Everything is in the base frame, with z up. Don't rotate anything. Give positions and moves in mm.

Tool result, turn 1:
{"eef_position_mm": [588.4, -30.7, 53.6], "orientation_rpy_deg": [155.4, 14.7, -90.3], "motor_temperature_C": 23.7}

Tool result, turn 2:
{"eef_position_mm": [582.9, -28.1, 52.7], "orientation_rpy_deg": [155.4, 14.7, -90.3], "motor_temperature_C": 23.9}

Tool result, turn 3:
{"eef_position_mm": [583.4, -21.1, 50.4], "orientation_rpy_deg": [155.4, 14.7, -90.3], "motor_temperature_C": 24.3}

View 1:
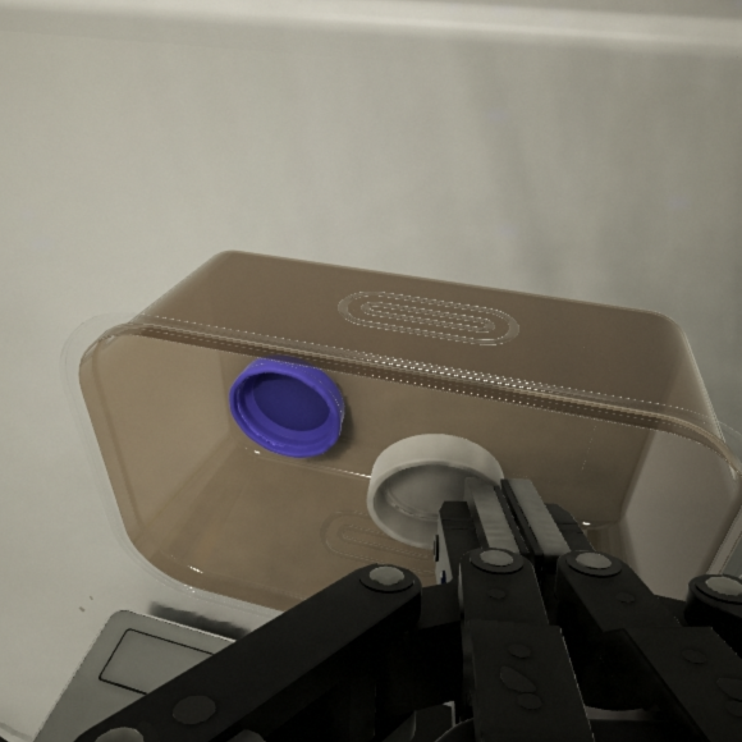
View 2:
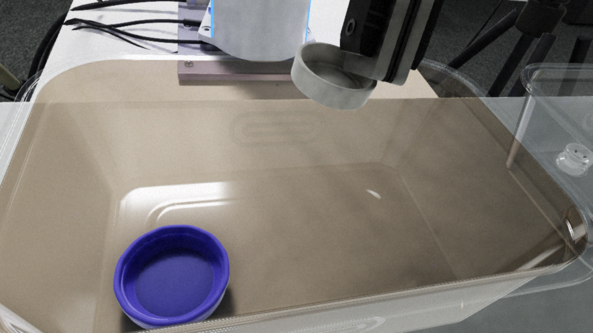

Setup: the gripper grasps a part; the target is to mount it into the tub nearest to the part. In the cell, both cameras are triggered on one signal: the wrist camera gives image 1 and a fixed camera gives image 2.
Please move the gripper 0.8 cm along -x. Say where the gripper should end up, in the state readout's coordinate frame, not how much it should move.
[575.4, -21.1, 50.4]
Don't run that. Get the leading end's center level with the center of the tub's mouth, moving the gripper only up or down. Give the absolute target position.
[583.4, -21.1, 47.1]
